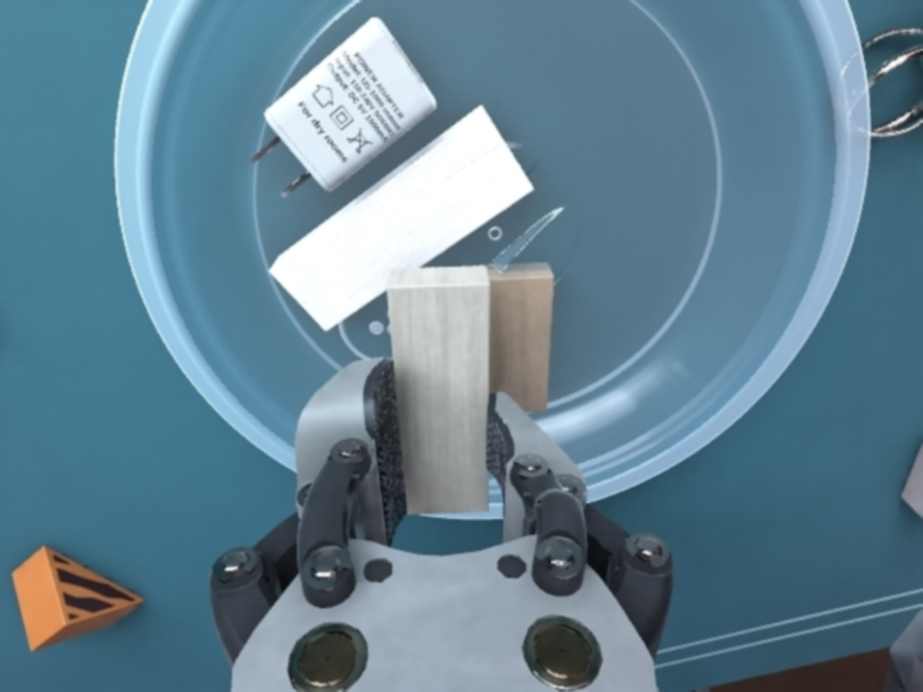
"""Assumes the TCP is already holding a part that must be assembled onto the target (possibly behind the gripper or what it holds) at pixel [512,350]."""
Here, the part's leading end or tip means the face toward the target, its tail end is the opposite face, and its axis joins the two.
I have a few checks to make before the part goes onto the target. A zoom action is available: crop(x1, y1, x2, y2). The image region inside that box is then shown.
crop(290, 170, 680, 560)
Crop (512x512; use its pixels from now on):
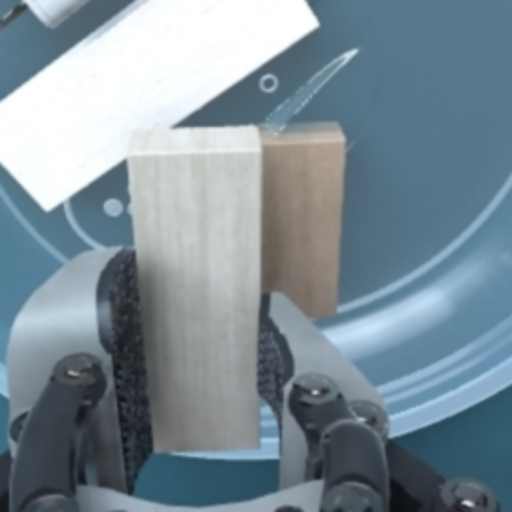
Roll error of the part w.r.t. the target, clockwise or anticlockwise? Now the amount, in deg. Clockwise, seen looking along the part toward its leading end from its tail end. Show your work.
Across its leading end, its midline runs from [145, 289] to [256, 285]
Matched to the target, that would run from [145, 289] to [256, 284]
So it's rolled about 1° clockwise
=> Clockwise, 1°
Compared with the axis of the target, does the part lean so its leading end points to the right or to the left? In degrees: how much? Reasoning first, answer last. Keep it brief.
Leading end at [201, 287]
10 mm back along its center line: [201, 309]
If it were straight, that would be at [201, 309]
The difference has a component of 0.1 px to the left
At about 3.92 px/mm, that's 0.1 / 3.92 = 0.0 mm
Its tail end leans asin(0.0 / 10) = 0° that way
=> 0°
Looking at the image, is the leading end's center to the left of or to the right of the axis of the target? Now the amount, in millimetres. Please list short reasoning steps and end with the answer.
Leading end at [201, 287], target at [291, 237]
Gap along the axis ≈ 21.2 mm
Pushed straight on, it lands at [200, 246]
Its miss has a component of 91.8 px to the left
Scale that way ≈ 3.44 px/mm
Offset = 91.8 / 3.44 = 26.7 mm
=> Left, 26.7 mm
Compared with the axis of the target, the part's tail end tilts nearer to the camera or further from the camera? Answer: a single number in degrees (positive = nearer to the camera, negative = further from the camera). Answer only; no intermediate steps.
1
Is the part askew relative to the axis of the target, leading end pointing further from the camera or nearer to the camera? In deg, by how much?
Further, 1°
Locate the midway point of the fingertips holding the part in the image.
[201, 309]
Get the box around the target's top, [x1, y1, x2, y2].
[238, 138, 348, 324]
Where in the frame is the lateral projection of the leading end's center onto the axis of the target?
[301, 278]
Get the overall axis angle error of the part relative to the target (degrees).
1°
